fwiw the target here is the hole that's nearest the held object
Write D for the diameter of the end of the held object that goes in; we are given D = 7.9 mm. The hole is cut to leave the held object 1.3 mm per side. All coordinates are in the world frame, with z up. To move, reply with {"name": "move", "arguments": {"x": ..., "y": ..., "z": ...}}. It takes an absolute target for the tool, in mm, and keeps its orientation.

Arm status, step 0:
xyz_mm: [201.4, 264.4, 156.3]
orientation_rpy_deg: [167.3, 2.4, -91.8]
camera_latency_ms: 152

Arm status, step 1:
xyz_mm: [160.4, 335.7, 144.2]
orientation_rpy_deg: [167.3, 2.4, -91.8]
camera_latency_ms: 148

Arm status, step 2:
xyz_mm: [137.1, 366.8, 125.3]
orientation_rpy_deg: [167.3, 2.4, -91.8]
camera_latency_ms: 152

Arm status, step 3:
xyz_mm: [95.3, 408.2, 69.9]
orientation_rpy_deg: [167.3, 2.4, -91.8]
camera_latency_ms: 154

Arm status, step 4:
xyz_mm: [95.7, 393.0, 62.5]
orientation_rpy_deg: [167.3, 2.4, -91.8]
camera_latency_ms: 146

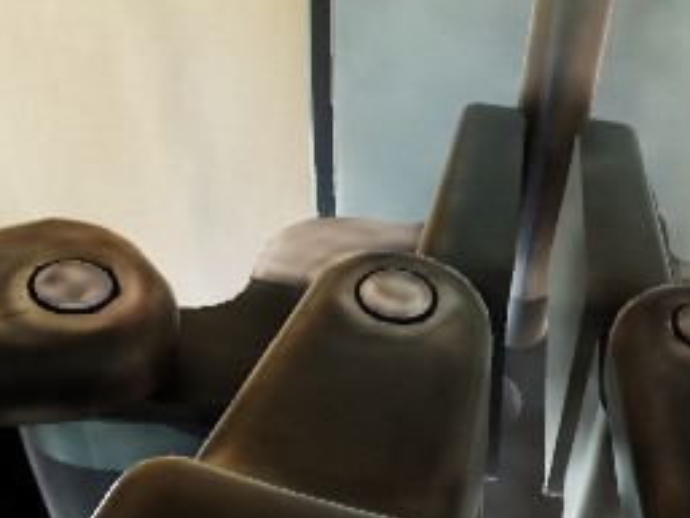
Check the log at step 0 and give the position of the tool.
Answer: [201.4, 264.4, 156.3]
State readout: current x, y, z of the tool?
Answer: [95.7, 393.0, 62.5]
